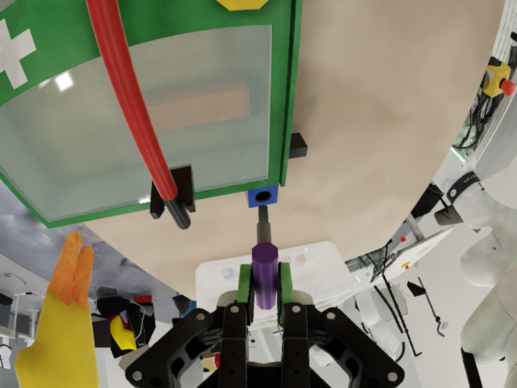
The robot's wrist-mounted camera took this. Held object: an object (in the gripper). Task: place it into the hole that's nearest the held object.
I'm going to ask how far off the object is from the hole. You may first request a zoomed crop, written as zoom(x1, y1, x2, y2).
zoom(190, 160, 290, 260)
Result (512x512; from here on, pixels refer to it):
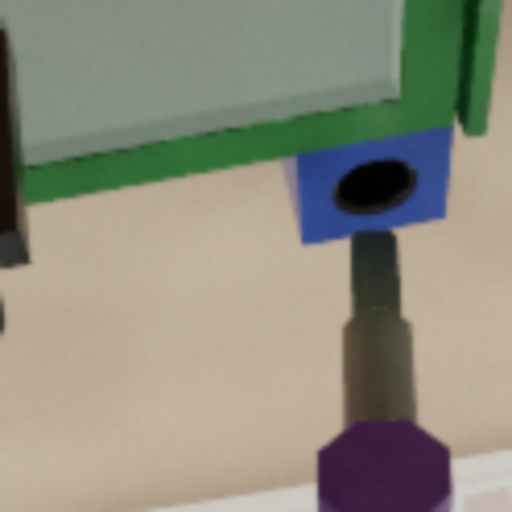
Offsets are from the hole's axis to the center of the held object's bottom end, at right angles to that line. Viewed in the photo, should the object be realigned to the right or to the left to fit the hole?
Right
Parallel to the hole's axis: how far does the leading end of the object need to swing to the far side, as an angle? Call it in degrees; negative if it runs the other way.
-15
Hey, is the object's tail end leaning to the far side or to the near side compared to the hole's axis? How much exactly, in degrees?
Near side, 15 degrees
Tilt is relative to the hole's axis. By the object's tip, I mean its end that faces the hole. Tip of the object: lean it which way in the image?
Left
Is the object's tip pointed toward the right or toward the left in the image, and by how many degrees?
Toward the right, 10°
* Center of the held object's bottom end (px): [374, 242]
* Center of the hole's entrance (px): [375, 188]
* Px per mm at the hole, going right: 5.6
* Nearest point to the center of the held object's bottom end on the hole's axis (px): [391, 238]
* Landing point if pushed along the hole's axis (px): [358, 192]
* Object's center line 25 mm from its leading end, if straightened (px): [410, 364]
